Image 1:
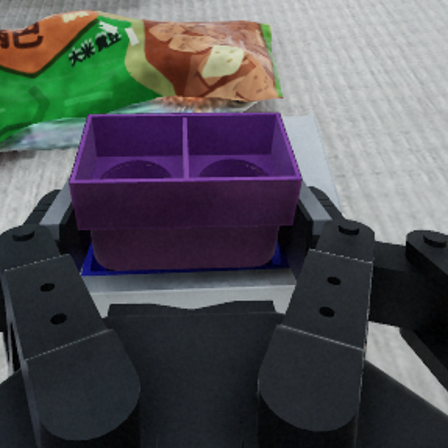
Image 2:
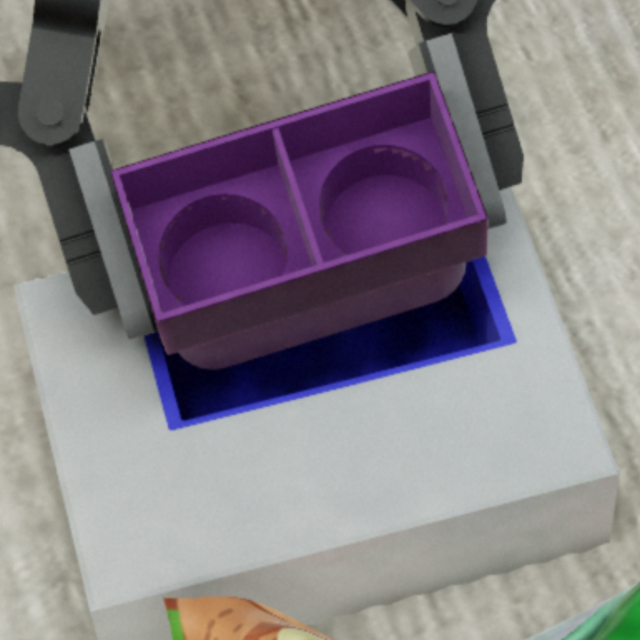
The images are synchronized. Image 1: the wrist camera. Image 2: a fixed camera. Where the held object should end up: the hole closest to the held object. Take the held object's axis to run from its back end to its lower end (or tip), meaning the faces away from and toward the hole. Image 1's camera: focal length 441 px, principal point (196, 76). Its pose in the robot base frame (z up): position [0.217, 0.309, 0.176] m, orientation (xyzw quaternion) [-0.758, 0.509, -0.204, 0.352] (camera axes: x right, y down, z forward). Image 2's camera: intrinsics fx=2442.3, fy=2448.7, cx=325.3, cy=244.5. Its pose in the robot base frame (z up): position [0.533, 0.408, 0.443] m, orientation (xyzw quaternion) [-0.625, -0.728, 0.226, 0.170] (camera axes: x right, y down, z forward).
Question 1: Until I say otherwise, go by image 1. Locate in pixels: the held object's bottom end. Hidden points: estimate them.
(185, 232)
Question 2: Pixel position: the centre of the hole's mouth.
(185, 223)
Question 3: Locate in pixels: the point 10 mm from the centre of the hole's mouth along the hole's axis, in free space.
(183, 208)
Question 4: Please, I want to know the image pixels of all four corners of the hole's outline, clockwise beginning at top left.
(103, 188), (268, 181), (281, 264), (89, 271)
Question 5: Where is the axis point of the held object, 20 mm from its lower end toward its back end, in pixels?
(185, 190)
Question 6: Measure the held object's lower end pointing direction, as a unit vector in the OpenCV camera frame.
[-0.02, 0.86, 0.52]
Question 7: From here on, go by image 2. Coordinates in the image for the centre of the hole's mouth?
(320, 311)
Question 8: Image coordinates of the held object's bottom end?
(310, 270)
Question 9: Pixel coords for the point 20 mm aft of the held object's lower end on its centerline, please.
(304, 233)
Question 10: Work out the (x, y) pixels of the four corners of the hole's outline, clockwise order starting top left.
(144, 282), (453, 206), (501, 340), (181, 421)
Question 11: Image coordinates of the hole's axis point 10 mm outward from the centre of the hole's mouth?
(319, 284)
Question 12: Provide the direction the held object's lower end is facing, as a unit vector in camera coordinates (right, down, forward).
[0.05, 0.36, 0.93]
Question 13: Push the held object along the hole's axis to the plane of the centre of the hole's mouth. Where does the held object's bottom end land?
(311, 284)
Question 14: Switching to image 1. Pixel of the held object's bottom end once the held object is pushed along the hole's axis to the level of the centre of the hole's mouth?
(186, 240)
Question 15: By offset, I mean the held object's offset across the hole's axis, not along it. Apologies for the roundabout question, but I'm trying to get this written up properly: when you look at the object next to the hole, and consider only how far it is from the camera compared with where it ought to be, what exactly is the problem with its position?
It's too close to the camera
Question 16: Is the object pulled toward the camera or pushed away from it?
pulled
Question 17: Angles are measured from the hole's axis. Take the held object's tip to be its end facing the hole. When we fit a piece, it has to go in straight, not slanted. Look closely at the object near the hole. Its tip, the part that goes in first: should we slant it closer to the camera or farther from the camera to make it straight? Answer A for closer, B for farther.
B
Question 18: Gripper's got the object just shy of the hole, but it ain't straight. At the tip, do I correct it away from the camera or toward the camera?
Away
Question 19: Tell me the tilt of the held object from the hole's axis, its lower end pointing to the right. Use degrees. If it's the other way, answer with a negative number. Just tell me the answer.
-5.3
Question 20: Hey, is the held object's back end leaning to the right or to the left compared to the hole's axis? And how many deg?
Right, 5.3°
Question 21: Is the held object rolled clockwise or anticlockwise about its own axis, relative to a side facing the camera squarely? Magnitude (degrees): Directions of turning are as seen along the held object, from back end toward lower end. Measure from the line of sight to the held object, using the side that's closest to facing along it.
Anticlockwise, 1.6°
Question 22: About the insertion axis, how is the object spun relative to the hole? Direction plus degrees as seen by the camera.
CCW 1.7°
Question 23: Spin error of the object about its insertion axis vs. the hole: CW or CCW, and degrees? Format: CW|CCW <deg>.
CCW 1.7
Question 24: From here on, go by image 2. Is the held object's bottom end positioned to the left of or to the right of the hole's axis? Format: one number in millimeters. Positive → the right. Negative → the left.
-1.5
